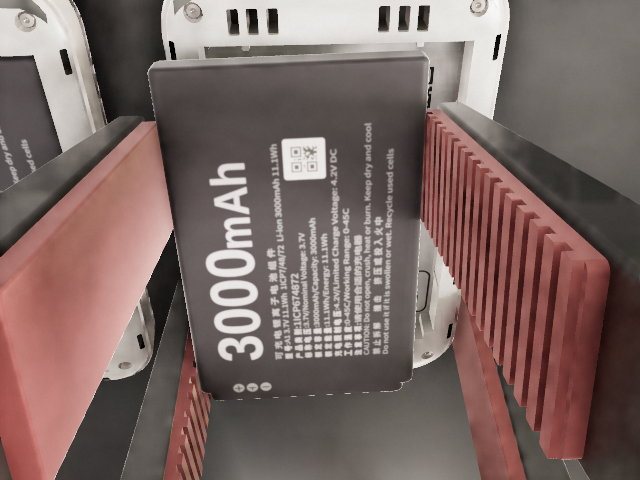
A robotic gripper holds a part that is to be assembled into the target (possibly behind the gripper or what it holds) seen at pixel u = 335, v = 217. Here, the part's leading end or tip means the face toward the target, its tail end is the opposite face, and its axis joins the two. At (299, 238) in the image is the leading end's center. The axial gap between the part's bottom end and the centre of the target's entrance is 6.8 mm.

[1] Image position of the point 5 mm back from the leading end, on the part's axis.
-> (299, 251)
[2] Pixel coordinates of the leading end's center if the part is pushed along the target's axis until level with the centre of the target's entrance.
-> (299, 219)
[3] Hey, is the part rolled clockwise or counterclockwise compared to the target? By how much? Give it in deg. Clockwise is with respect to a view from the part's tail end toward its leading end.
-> counterclockwise, 0.6 degrees
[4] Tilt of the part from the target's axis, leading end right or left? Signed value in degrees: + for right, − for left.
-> -1.4
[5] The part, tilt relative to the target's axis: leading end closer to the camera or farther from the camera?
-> farther
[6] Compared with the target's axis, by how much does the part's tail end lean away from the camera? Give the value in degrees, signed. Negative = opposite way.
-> -9.0
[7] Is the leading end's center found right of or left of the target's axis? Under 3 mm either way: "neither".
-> left
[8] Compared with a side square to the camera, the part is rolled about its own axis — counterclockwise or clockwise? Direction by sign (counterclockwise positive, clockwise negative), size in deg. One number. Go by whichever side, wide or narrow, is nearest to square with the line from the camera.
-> 1.0
